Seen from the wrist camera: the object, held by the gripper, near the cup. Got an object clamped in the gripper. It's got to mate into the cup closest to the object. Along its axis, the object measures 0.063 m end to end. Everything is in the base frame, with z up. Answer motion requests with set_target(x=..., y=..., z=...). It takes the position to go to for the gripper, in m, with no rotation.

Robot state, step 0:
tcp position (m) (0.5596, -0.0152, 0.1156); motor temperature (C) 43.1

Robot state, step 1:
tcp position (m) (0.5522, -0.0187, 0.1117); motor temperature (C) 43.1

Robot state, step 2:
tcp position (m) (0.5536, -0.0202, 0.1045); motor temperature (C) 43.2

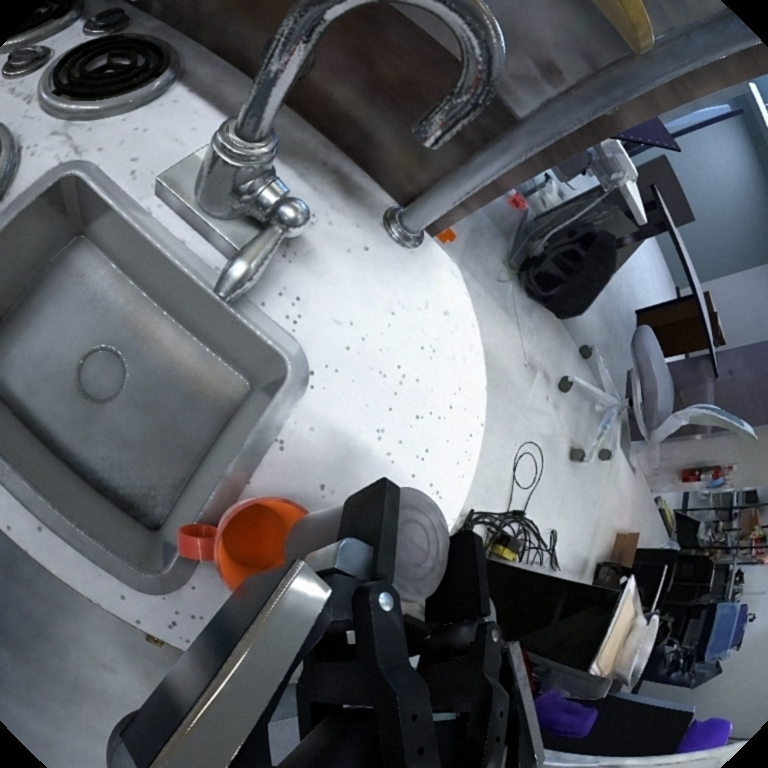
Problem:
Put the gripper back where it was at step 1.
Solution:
set_target(x=0.5522, y=-0.0187, z=0.1117)
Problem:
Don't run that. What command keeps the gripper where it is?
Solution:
set_target(x=0.5536, y=-0.0202, z=0.1045)
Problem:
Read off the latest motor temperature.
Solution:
43.2 C
